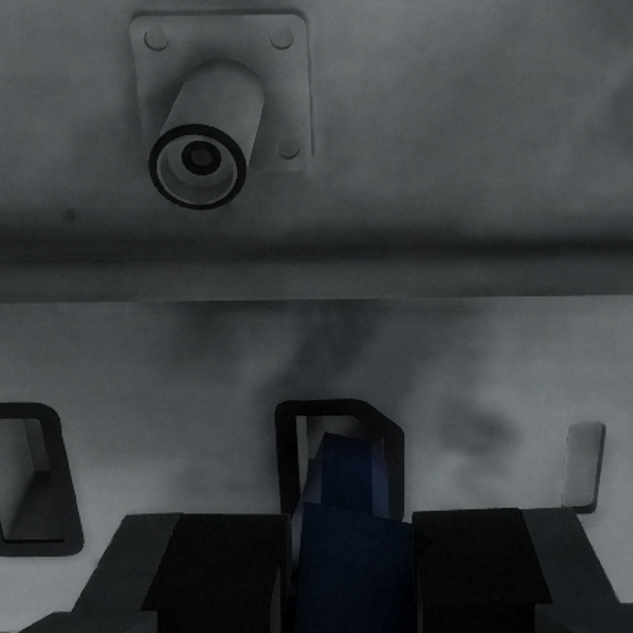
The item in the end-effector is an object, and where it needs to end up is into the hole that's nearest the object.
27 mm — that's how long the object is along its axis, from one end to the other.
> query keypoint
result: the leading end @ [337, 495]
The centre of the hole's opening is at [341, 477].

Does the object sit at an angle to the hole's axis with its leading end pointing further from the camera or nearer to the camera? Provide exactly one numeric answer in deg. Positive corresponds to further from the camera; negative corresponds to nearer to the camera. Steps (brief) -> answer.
Leading end at [337, 495]
10 mm back along its center line: [334, 577]
If it were straight, that would be at [334, 576]
The difference has a component of 0.5 px further from the camera
At about 6.81 px/mm, that's 0.5 / 6.81 = 0.1 mm
Its tail end leans asin(0.1 / 10) = 1° that way, so its leading end points nearer to the camera
Answer: -1
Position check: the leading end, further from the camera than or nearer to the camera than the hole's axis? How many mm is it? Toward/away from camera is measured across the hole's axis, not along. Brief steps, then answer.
Leading end at [337, 495], hole at [341, 477]
Gap along the axis ≈ 2.2 mm
Pushed straight in, it lands at [337, 479]
Its miss has a component of 2.8 px further from the camera
Scale that way ≈ 6.45 px/mm
Offset = 2.8 / 6.45 = 0.4 mm
Answer: Further, 0.4 mm
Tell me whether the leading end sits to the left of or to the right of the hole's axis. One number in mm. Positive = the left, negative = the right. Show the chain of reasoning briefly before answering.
Leading end at [337, 495], hole at [341, 477]
Gap along the axis ≈ 2.2 mm
Pushed straight in, it lands at [337, 479]
Its miss has a component of 3.1 px to the left
Scale that way ≈ 8.72 px/mm
Offset = 3.1 / 8.72 = 0.4 mm
Answer: 0.4
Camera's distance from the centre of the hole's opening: 11.2 cm
